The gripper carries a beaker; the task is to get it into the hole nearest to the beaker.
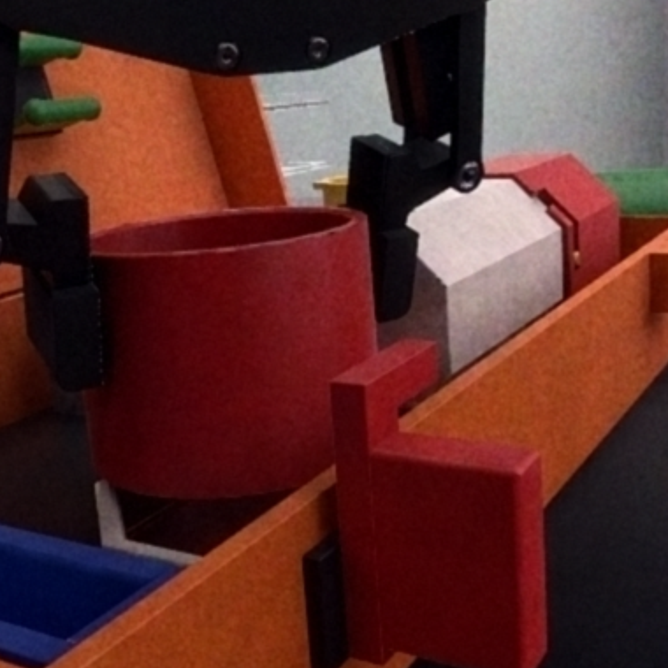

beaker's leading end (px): [238, 442]
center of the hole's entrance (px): [282, 481]
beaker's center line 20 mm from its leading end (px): [228, 342]
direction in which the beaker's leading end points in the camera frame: [0.09, 0.97, 0.21]
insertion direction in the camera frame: [0.08, 0.97, 0.21]
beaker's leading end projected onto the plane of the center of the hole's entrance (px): [240, 456]

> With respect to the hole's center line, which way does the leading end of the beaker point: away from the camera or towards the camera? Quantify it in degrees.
0.1° towards

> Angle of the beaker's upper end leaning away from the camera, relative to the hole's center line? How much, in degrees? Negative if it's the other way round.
0.1

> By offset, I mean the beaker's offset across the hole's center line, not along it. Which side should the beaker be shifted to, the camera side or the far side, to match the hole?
The camera side, 14.7 mm.

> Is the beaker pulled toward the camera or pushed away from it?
pushed
